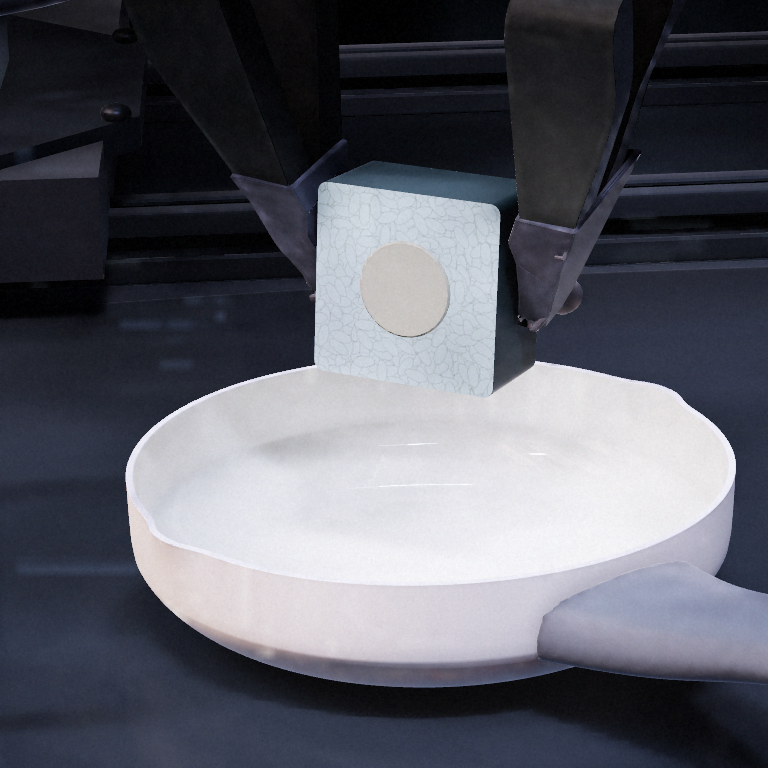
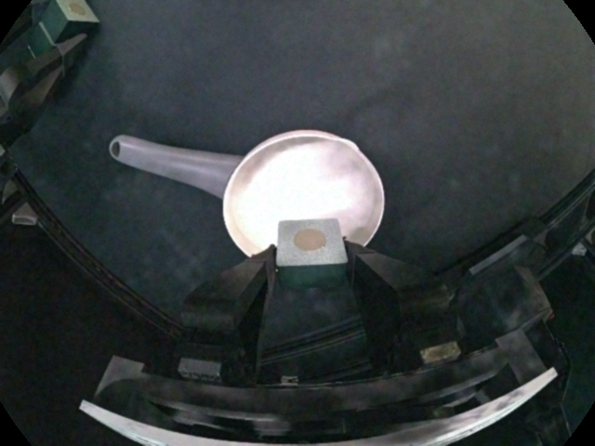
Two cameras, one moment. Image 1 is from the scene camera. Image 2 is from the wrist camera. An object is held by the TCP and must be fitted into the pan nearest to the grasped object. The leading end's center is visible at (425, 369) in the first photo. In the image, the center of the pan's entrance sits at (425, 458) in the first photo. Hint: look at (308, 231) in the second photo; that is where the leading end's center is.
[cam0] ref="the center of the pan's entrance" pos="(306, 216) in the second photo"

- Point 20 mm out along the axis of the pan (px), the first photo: (424, 361)
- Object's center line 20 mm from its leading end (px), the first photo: (428, 268)
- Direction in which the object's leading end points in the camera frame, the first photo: [-0.03, 0.95, 0.30]
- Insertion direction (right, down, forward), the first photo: [0.02, 0.94, 0.35]
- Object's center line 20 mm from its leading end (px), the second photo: (310, 254)
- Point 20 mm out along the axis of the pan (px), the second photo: (308, 233)
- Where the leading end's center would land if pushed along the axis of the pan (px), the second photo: (306, 216)
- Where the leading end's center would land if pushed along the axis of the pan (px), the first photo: (426, 459)

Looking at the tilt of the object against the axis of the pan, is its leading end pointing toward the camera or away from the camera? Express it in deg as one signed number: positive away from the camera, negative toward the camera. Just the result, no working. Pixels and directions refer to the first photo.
-3

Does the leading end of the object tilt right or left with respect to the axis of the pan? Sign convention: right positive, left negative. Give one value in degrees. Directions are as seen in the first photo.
-3

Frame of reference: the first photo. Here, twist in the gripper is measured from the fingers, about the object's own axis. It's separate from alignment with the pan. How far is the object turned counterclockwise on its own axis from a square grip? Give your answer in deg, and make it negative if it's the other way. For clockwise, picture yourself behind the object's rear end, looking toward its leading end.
-1
